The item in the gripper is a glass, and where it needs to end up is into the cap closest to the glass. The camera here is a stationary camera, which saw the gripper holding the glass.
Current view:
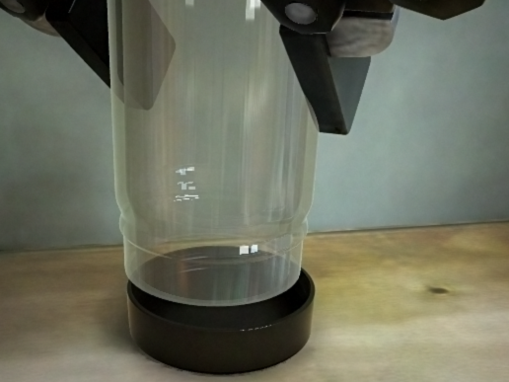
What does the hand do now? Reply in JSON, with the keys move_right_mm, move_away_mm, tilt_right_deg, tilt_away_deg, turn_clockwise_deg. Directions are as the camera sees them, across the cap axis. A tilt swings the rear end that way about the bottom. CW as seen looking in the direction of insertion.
{"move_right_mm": 2.2, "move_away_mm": 5.7, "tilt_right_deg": -1, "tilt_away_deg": 0, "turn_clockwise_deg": 0}
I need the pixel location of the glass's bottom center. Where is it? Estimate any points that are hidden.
(213, 264)
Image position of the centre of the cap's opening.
(221, 281)
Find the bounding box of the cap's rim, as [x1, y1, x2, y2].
[131, 246, 310, 328]
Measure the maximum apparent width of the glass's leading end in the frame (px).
176 px
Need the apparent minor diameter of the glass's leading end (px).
74 px
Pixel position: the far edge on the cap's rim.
(221, 246)
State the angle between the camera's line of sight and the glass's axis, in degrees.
65°
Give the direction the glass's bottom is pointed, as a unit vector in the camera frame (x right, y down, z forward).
[-0.03, 0.93, 0.36]
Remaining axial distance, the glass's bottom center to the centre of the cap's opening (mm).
7.7 mm
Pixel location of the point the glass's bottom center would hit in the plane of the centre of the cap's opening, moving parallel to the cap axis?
(212, 291)
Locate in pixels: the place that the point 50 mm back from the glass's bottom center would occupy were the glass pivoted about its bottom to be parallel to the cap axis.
(215, 62)
